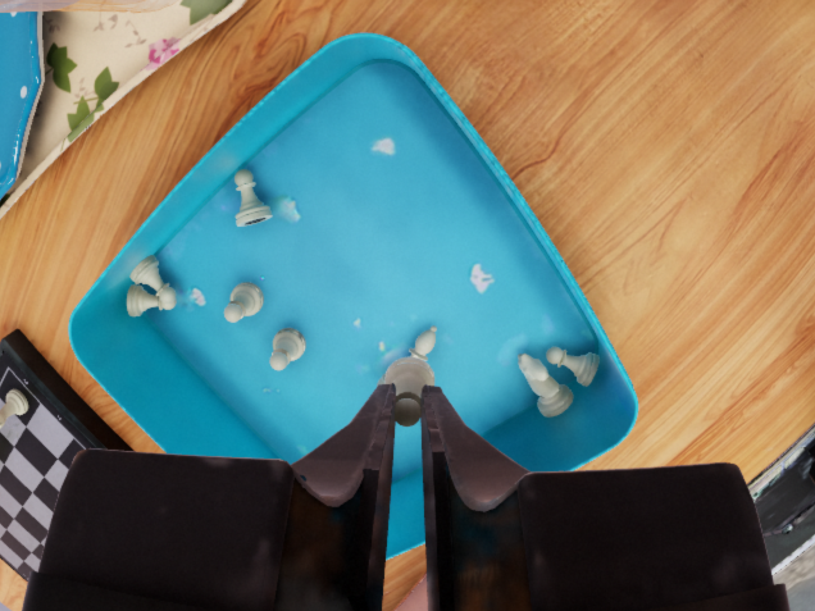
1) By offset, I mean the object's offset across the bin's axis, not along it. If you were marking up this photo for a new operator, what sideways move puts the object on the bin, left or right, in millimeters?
Left, 25.6 mm

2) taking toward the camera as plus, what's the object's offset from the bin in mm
+15.8 mm

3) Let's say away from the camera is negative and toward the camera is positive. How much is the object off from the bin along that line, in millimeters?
+15.8 mm
